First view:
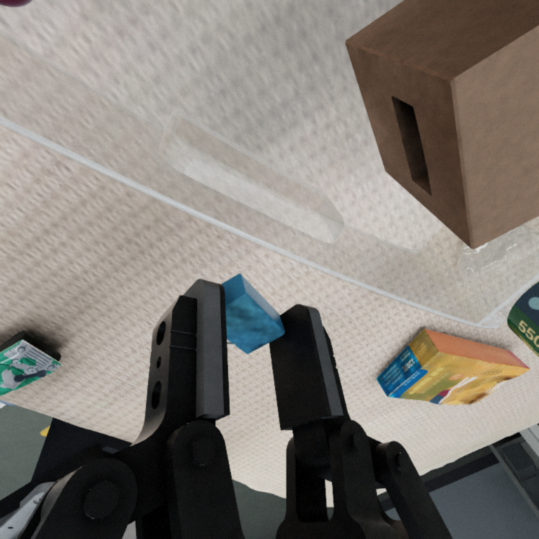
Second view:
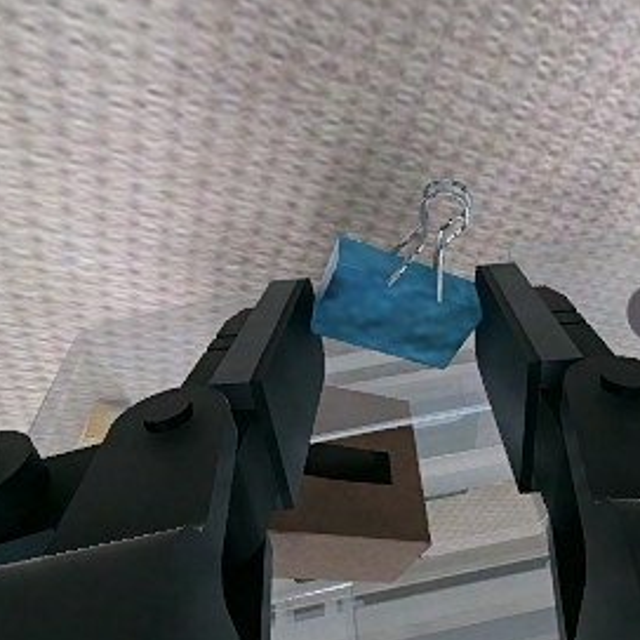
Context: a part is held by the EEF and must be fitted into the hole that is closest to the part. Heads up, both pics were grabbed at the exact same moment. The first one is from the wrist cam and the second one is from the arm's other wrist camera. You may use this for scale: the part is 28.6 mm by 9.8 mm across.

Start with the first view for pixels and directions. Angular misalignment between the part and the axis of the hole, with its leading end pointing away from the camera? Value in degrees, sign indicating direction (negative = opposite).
+1

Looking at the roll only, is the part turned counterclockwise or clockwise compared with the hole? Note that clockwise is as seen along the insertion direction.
clockwise
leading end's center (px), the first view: (264, 304)
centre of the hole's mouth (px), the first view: (413, 149)
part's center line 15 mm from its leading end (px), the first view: (228, 325)
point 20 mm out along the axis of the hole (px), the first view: (352, 185)
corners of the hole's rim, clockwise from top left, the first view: (390, 94), (414, 107), (433, 197), (412, 180)
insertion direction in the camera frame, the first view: [0.85, -0.49, -0.18]
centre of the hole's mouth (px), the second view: (345, 463)
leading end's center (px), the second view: (378, 337)
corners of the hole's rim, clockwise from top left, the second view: (296, 439), (388, 452), (392, 486), (294, 474)
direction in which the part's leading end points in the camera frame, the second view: [-0.41, 0.69, 0.60]
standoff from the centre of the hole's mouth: 0.0635 m
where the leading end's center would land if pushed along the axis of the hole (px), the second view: (293, 492)
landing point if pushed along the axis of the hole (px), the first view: (443, 206)

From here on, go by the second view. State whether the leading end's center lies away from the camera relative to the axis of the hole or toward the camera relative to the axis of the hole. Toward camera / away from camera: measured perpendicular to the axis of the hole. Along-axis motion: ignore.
toward

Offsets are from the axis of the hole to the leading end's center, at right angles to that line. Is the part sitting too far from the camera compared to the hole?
No
